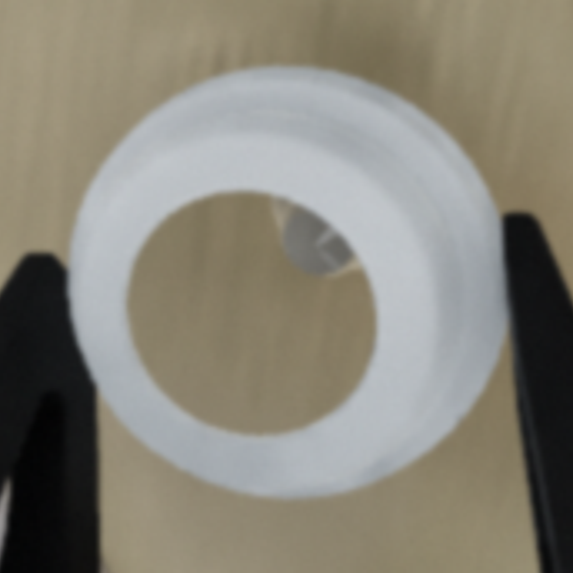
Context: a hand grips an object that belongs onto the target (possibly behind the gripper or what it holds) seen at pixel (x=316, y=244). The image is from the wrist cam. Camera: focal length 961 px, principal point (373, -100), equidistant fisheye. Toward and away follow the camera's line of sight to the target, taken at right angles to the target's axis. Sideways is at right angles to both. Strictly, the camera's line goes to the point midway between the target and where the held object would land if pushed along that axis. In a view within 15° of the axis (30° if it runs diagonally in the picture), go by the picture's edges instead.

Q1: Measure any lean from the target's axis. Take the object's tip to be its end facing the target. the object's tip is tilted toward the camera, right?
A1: no

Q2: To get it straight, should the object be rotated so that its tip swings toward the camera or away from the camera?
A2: Toward the camera

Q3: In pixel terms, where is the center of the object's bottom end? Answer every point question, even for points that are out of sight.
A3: (290, 281)

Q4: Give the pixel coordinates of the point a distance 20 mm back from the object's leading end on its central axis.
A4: (253, 312)

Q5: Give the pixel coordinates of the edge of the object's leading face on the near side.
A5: (404, 99)

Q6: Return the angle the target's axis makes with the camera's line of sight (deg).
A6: 24°

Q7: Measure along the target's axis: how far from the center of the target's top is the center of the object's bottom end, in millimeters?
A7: 13.7 mm

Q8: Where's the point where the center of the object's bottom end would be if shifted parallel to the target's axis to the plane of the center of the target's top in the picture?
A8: (314, 242)
